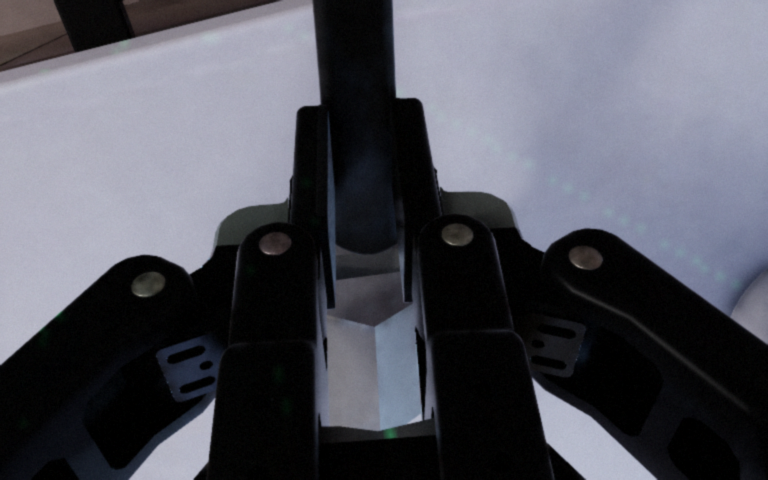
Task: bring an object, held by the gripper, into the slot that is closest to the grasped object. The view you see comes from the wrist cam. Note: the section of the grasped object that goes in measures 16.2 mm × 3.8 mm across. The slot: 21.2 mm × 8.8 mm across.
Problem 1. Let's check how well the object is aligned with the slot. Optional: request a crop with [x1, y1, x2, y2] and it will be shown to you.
[190, 0, 540, 350]
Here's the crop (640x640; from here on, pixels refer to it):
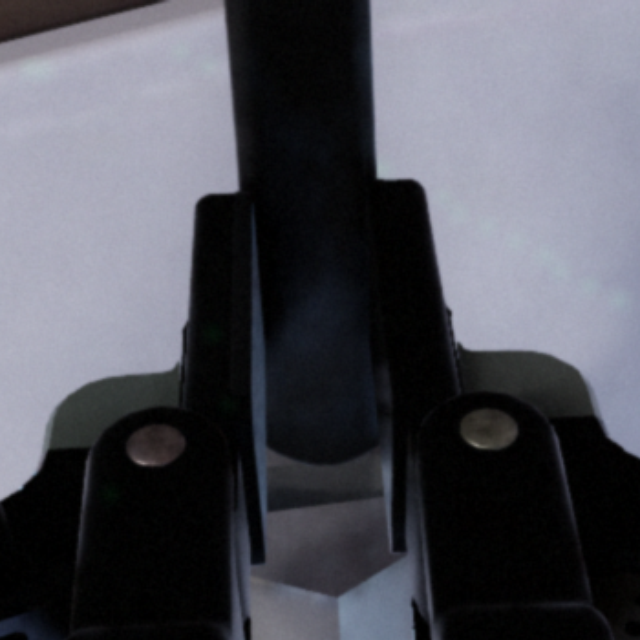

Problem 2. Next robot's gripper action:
Turn the object 11° counterclockwise, as seen from its rear end. Then slide it straight in.

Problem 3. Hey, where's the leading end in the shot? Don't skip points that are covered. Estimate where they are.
(323, 461)

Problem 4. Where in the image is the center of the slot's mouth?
(312, 483)

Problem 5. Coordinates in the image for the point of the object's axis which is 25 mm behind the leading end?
(315, 298)

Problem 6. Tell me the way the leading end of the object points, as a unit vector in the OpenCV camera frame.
[0.02, 0.78, 0.63]

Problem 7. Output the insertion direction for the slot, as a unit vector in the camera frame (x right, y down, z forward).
[0.03, 0.78, 0.63]

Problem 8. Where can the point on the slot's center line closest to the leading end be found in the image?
(312, 470)

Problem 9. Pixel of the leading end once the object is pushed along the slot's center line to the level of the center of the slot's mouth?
(324, 474)

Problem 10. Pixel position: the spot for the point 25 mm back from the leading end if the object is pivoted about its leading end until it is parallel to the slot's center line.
(313, 297)
